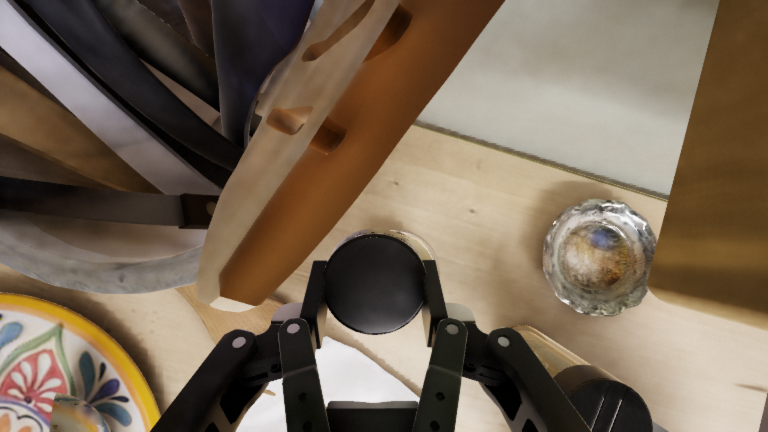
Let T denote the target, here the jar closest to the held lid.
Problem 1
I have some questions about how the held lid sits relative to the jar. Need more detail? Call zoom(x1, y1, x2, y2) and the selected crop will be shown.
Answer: zoom(260, 180, 460, 380)
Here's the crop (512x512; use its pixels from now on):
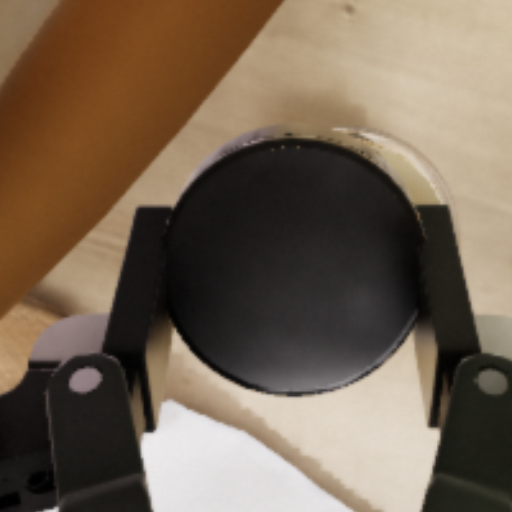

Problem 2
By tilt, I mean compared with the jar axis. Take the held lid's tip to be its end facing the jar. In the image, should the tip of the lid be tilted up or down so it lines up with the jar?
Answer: down

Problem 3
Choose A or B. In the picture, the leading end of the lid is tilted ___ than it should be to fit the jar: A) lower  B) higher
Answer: B

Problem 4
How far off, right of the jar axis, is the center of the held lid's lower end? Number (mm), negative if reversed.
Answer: -12

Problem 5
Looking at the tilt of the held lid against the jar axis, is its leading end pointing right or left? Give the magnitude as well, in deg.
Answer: Right, 1°

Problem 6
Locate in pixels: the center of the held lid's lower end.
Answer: x=295, y=248

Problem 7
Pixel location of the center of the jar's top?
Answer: x=353, y=240

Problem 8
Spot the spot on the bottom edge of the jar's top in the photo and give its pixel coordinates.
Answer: x=353, y=350

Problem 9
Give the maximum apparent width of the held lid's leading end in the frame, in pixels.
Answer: 255 px

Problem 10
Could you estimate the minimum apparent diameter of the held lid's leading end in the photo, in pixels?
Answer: 243 px

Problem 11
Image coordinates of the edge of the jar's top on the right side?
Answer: x=461, y=239

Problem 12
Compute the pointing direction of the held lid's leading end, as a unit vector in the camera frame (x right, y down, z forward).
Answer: [-0.01, -0.15, 0.99]

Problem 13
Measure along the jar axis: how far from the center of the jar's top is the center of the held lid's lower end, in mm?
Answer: Hard to tell when looking along the axis: about 0 to 19 mm. A look from the side would settle it.

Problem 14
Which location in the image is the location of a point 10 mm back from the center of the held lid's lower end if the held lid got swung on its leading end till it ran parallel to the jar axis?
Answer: x=295, y=255

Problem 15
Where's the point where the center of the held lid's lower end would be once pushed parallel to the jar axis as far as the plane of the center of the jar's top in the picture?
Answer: x=294, y=241

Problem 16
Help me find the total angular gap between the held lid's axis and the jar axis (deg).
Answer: 11°
